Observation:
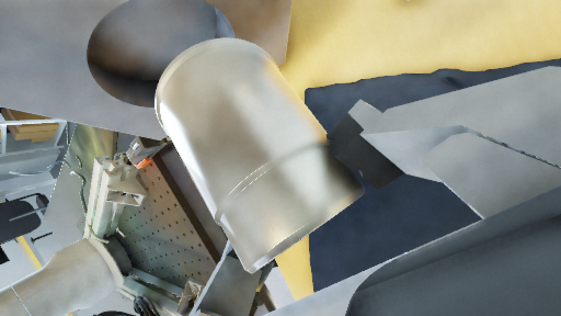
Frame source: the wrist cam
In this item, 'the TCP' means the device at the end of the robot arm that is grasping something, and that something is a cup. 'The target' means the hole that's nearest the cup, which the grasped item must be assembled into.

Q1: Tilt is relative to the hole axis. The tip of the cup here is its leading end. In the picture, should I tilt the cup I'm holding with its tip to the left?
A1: Yes
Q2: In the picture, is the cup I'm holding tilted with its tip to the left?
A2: No
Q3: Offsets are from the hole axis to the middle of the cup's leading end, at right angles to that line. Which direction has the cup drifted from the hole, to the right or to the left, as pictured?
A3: It has drifted to the right.
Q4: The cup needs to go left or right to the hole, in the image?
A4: Left
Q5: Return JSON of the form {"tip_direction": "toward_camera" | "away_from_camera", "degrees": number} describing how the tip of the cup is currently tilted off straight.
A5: {"tip_direction": "away_from_camera", "degrees": 25}
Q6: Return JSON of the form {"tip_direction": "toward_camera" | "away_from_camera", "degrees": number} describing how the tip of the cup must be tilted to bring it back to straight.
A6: {"tip_direction": "toward_camera", "degrees": 25}
